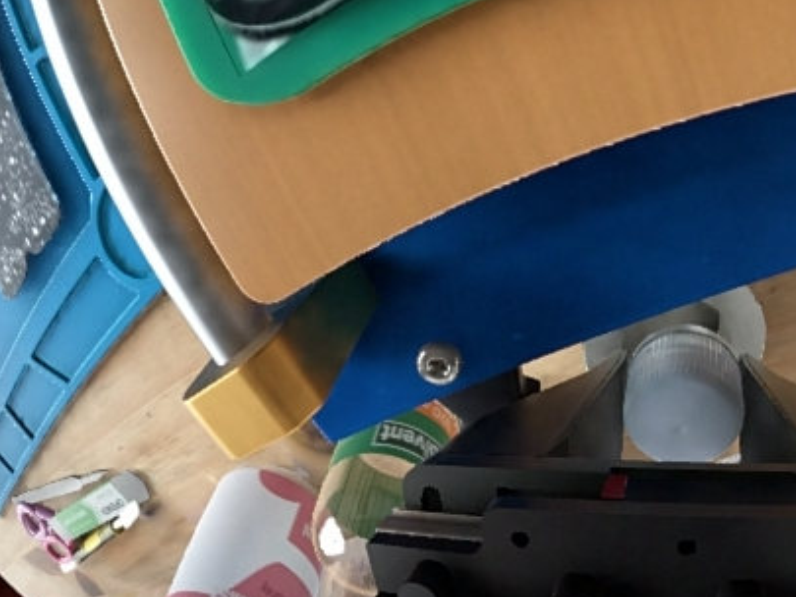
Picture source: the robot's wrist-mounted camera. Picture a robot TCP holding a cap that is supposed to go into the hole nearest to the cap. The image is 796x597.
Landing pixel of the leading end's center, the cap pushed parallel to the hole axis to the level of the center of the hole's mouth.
[678, 357]

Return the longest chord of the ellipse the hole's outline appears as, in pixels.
113

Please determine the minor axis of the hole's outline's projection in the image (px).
94

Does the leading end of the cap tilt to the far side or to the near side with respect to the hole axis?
far side

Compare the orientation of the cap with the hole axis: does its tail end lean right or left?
left

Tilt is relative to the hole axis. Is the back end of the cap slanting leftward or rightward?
It slants leftward.

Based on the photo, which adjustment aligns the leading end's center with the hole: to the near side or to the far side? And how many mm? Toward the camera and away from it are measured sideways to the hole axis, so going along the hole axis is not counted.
3 mm to the near side

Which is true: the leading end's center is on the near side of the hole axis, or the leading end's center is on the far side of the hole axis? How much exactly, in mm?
3 mm to the far side

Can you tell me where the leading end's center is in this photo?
[684, 373]

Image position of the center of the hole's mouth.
[677, 349]
